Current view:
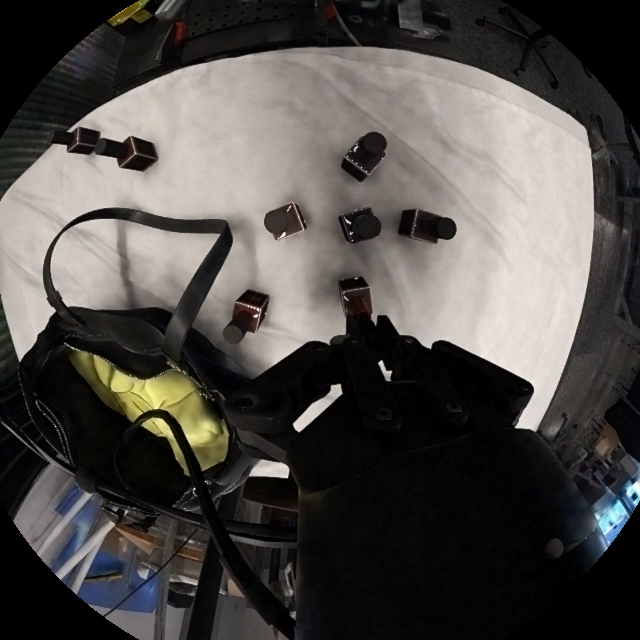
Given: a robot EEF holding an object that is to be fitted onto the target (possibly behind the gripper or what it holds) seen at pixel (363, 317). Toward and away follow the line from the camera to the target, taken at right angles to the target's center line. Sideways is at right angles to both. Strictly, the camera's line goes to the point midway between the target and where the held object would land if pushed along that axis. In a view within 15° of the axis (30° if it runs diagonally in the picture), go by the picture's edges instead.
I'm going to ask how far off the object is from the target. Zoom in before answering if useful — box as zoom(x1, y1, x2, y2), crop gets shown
zoom(330, 270, 430, 370)
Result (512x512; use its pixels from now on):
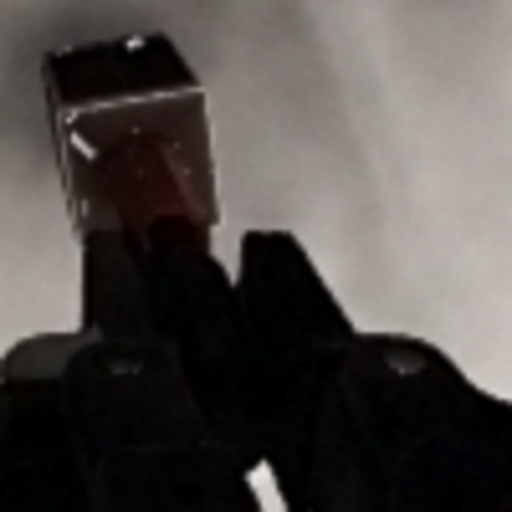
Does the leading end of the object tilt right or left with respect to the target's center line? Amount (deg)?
0°
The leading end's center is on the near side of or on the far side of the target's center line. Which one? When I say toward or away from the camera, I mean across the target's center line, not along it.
far side
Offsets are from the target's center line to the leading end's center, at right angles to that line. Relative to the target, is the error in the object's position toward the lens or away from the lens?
Away from the lens
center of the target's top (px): (172, 244)
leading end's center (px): (174, 299)
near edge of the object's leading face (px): (154, 248)
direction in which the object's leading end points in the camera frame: [0.01, -0.39, 0.92]
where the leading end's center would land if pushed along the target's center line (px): (162, 267)
